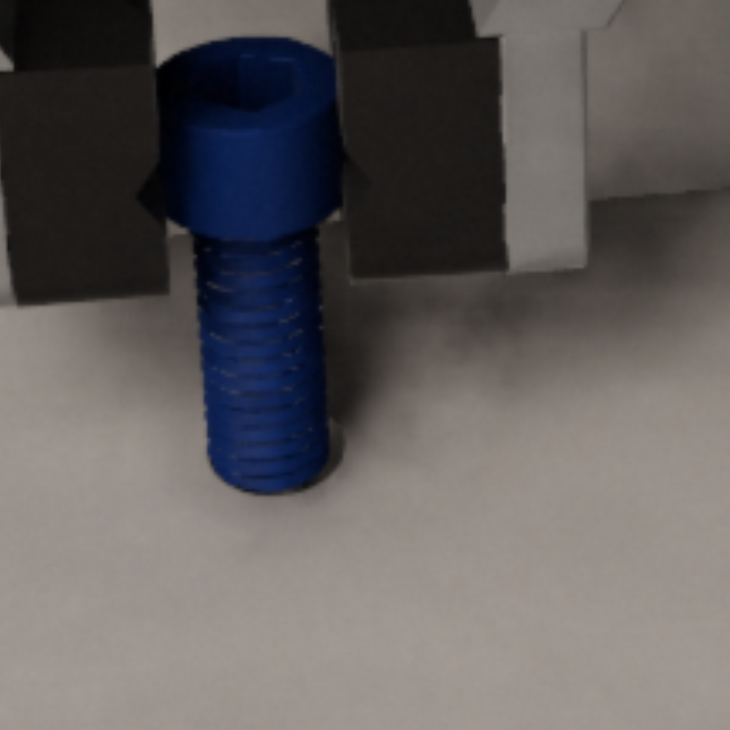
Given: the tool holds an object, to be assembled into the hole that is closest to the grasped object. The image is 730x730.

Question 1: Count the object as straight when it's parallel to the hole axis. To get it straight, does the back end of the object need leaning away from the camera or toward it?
Toward the camera

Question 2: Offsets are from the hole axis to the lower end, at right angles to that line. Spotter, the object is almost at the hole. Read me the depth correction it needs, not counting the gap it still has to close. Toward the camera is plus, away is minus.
-2.5 mm
